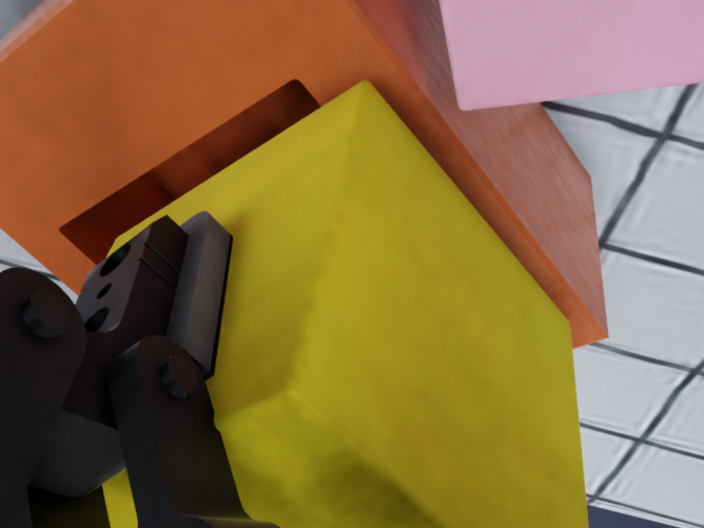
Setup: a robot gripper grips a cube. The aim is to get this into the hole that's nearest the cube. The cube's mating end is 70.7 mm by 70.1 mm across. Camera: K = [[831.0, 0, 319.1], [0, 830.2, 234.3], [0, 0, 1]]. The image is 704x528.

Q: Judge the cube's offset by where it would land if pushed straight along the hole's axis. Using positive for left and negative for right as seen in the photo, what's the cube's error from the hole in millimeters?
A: -13 mm
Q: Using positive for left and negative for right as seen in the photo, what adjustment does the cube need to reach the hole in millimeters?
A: +13 mm
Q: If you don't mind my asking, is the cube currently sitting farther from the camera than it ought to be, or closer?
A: closer
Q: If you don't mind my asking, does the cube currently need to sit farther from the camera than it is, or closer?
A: farther
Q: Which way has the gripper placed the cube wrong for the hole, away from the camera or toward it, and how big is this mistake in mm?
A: Toward the camera, 6 mm.
